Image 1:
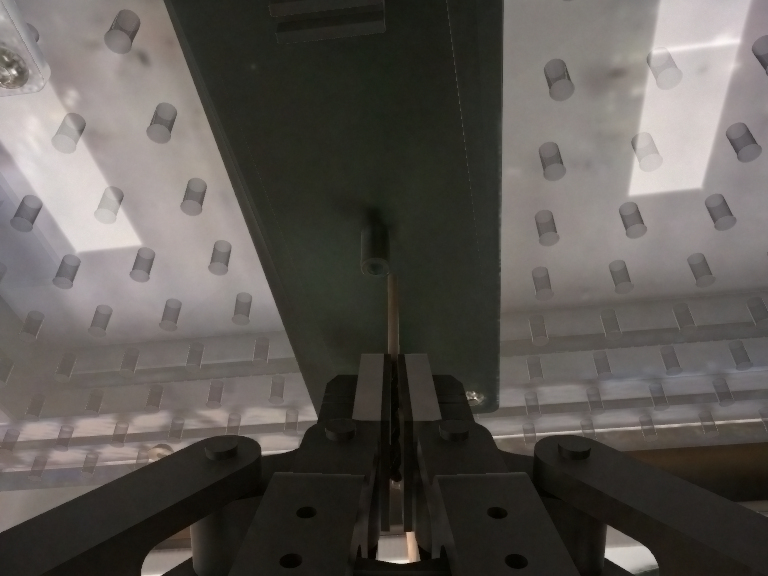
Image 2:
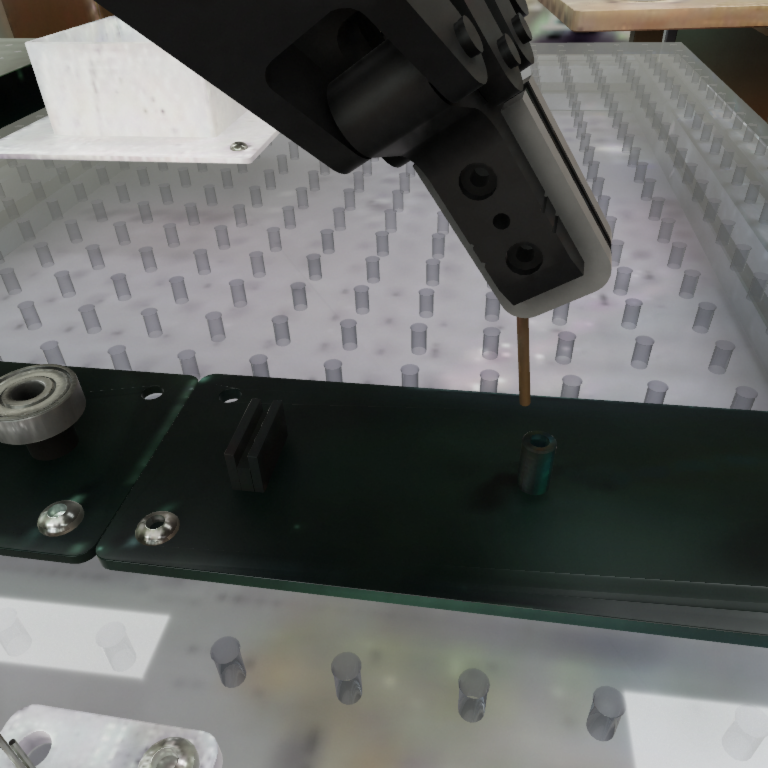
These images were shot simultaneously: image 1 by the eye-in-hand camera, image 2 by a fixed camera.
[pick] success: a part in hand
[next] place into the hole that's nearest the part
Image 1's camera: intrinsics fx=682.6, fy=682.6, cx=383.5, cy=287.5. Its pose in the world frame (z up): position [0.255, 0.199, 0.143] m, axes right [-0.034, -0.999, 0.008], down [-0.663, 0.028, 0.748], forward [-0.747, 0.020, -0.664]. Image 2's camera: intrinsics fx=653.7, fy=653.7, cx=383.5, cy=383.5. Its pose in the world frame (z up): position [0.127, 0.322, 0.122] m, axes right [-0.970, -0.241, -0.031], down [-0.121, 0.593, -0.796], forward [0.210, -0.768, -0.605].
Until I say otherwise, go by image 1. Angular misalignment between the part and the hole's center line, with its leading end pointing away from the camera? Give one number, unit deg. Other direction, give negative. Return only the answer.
+6.8

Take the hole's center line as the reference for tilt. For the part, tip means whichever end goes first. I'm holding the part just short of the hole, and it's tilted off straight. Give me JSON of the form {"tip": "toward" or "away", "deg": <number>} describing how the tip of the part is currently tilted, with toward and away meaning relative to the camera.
{"tip": "away", "deg": 6.8}

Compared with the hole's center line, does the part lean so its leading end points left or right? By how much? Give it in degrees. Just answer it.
right, 0.4°

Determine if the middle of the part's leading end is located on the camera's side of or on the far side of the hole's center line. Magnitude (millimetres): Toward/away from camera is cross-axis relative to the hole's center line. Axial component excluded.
camera's side, 4.4 mm

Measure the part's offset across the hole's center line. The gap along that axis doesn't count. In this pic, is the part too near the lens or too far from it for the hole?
Too near

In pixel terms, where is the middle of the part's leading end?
(392, 276)

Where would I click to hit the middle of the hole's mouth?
(375, 269)

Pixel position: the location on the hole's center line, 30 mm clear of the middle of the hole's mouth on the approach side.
(375, 360)

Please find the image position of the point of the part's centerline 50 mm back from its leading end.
(395, 438)

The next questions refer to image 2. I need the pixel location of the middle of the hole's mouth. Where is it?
(539, 440)

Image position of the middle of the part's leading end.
(525, 403)

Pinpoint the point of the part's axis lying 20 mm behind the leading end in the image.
(523, 330)

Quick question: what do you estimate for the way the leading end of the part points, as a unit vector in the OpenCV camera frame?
[0.15, 0.80, 0.58]

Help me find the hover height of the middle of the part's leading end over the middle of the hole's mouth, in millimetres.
6.8 mm

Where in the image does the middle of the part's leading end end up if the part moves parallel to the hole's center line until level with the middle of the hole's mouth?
(522, 425)

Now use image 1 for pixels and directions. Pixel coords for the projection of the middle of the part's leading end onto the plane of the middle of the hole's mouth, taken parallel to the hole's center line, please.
(392, 257)
